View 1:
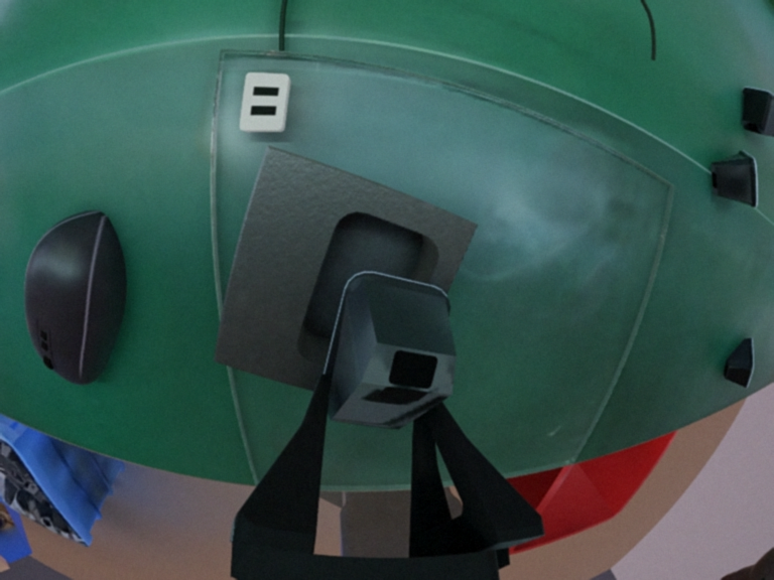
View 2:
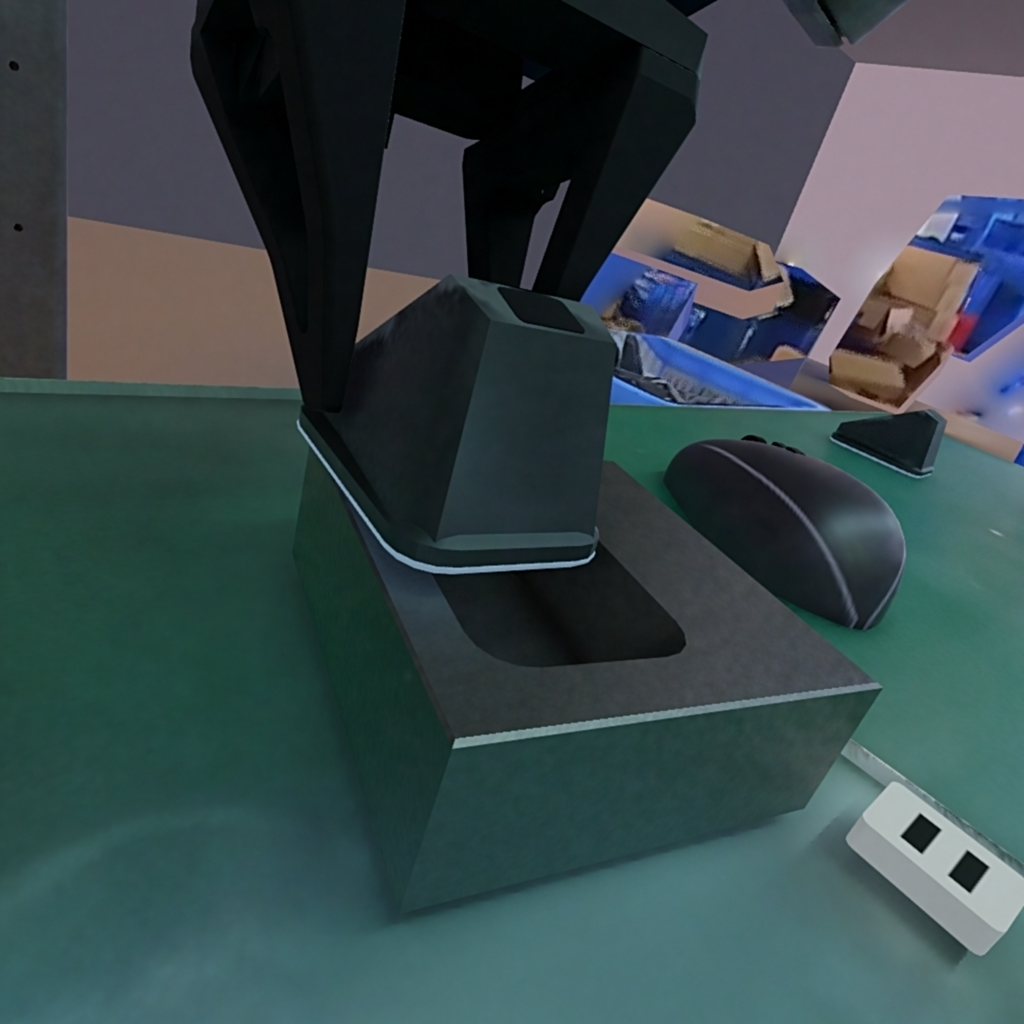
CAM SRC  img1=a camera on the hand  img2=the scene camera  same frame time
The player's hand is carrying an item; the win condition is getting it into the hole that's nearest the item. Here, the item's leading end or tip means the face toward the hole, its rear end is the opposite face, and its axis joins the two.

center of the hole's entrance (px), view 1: (365, 303)
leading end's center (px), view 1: (380, 351)
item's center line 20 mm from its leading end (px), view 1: (386, 378)
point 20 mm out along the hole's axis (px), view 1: (369, 323)
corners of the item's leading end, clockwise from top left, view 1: (350, 265), (453, 289), (404, 414), (316, 402)
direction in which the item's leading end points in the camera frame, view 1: [-0.12, -0.37, 0.92]
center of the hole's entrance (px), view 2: (518, 547)
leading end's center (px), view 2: (434, 486)
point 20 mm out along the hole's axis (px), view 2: (547, 459)
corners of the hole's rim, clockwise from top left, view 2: (369, 463), (537, 476), (707, 653), (486, 672)
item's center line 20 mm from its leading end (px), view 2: (455, 397)
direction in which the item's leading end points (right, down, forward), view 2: [-0.26, 0.88, 0.39]
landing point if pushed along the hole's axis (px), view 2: (430, 501)
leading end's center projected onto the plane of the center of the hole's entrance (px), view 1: (379, 346)

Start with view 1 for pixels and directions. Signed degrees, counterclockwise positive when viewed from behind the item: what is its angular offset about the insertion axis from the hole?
+5.8

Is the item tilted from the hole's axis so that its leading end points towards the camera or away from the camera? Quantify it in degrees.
1.4 deg towards

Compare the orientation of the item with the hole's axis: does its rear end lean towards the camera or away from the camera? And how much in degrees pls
1.4 deg away

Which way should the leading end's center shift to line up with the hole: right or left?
left

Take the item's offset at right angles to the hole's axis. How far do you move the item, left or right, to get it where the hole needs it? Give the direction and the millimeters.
1.8 mm left

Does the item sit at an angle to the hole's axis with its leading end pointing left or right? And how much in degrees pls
1.3 deg right

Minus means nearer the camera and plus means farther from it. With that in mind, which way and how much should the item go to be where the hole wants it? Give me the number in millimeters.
-22.4 mm

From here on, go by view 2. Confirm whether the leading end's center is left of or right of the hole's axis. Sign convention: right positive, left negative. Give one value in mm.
-20.5
